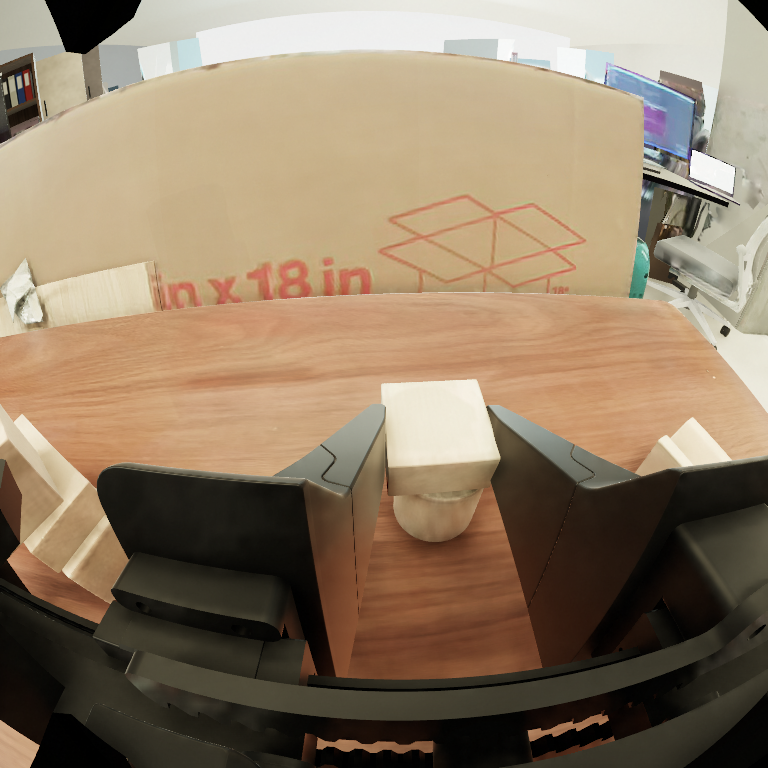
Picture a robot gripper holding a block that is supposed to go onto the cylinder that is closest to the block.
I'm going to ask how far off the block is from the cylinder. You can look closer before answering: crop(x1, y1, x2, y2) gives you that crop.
crop(360, 360, 550, 550)
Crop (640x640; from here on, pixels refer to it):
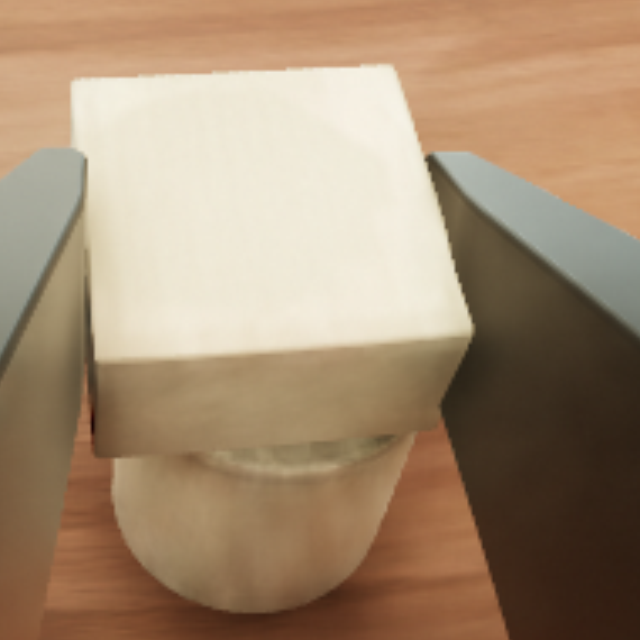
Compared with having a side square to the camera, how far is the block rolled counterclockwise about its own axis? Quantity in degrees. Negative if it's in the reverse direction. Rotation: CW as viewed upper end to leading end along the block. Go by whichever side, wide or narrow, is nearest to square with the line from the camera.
16.0
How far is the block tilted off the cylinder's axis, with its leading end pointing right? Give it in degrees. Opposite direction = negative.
0.2
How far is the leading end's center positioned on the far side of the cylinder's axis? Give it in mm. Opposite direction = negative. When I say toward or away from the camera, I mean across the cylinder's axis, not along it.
0.3
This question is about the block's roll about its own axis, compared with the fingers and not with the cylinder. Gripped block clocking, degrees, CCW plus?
+5.1°
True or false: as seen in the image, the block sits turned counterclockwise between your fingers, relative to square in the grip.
True
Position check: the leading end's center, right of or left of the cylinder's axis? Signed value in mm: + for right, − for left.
-3.7
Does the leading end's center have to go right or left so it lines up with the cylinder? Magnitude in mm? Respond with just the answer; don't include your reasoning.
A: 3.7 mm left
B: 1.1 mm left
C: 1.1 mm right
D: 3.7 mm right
D
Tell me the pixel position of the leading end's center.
(245, 306)
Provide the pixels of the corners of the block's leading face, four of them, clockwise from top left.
(70, 189), (369, 173), (439, 433), (93, 462)
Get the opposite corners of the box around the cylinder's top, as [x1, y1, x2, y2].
[120, 208, 441, 469]
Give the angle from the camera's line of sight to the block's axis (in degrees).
36.5°
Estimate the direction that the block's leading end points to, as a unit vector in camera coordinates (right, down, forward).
[0.00, 0.72, 0.70]
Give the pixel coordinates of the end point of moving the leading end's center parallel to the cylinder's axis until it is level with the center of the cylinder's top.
(243, 320)
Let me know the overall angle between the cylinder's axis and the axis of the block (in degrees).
1.4°
